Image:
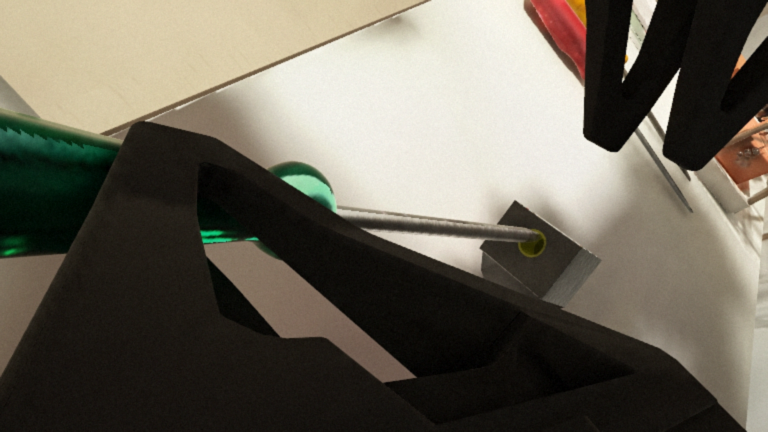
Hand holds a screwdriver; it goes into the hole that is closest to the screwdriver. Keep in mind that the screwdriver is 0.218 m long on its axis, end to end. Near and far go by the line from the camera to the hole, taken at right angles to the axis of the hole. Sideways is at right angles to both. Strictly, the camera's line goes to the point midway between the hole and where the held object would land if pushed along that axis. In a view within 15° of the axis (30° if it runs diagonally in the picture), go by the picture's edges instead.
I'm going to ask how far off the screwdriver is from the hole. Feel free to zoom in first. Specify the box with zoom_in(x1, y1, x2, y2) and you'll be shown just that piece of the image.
zoom_in(490, 190, 590, 290)
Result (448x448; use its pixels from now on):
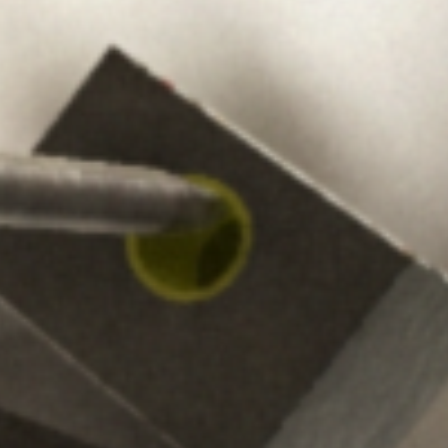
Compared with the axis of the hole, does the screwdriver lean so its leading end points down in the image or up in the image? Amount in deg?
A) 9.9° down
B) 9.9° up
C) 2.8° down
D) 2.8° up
B
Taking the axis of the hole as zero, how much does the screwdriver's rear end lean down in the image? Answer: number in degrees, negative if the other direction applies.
9.9
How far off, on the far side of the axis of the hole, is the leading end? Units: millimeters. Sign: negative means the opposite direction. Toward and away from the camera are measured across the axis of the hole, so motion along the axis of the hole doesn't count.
-1.9
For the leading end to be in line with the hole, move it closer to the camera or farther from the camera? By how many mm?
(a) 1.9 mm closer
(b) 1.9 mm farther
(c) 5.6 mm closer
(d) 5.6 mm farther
b
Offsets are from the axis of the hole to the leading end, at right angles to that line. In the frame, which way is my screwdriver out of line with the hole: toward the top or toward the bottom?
top
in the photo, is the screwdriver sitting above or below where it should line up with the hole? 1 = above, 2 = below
1
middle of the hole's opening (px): (188, 238)
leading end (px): (224, 209)
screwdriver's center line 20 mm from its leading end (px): (125, 200)
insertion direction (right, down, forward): [0.59, 0.24, 0.77]
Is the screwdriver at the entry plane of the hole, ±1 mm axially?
yes
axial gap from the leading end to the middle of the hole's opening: 0.7 mm
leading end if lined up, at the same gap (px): (185, 236)
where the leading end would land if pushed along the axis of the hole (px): (227, 211)
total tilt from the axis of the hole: 10.3°
